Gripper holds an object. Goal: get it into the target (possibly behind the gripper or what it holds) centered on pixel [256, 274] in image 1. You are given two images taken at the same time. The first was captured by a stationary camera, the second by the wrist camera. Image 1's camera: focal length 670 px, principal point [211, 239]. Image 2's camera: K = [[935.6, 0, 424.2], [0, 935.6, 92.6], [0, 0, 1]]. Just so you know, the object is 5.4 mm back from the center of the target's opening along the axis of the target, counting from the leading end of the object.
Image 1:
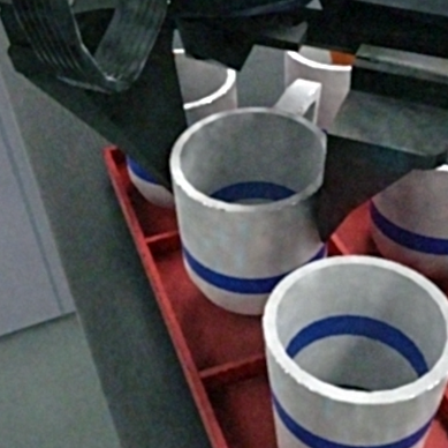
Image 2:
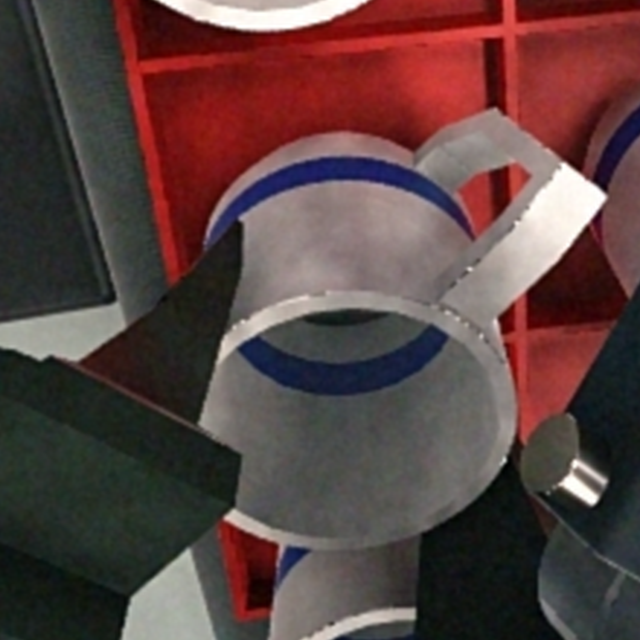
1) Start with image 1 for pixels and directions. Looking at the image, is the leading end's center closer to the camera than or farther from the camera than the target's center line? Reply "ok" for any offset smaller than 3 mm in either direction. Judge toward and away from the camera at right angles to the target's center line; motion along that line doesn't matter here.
ok
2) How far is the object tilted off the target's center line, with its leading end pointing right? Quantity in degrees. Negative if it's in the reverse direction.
0
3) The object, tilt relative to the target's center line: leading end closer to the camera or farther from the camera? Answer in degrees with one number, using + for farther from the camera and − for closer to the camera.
4
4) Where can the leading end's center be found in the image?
[255, 267]
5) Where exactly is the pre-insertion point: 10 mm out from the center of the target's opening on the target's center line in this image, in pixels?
[256, 257]
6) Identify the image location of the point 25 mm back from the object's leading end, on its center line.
[253, 223]
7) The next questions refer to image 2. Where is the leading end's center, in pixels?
[341, 229]
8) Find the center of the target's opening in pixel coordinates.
[343, 214]
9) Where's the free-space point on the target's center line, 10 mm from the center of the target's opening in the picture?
[345, 236]
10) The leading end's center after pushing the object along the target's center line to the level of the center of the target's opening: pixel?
[340, 217]
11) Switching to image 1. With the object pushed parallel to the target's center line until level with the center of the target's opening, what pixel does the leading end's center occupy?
[255, 276]
